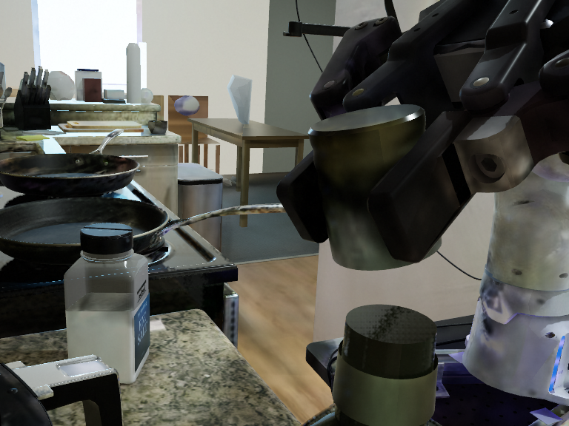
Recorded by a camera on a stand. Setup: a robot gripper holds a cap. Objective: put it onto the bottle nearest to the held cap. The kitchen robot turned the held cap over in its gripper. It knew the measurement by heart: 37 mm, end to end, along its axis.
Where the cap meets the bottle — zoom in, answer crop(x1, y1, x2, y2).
crop(180, 50, 510, 380)
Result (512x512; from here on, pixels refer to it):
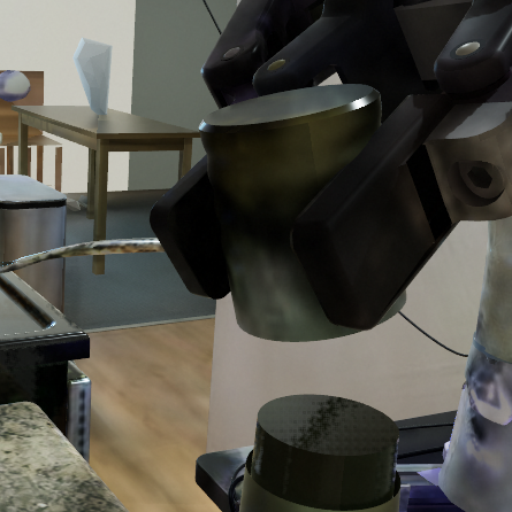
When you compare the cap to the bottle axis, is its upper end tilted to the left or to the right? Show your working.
Leading end at (319, 305)
30 mm back along its center line: (293, 145)
If it were straight, that would be at (336, 141)
The difference has a component of 41.4 px to the left
At about 5.86 px/mm, that's 41.4 / 5.86 = 7.1 mm
Its upper end leans asin(7.1 / 30) = 14° that way, so its leading end points to the right
Final answer: Left
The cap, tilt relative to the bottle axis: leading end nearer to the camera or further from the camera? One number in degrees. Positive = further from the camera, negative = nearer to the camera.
6
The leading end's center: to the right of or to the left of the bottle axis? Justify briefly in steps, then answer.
Leading end at (319, 305), bottle at (327, 422)
Gap along the axis ≈ 25.9 mm
Pushed straight on, it lands at (306, 435)
Its miss has a component of 19.4 px to the left
Scale that way ≈ 5.29 px/mm
Offset = 19.4 / 5.29 = 3.7 mm
Final answer: Left
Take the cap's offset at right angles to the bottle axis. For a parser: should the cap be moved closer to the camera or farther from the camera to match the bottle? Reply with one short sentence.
It should be moved farther from the camera.
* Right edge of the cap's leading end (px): (406, 295)
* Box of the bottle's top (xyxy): [257, 394, 399, 455]
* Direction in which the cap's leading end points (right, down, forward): [0.20, 0.93, 0.29]
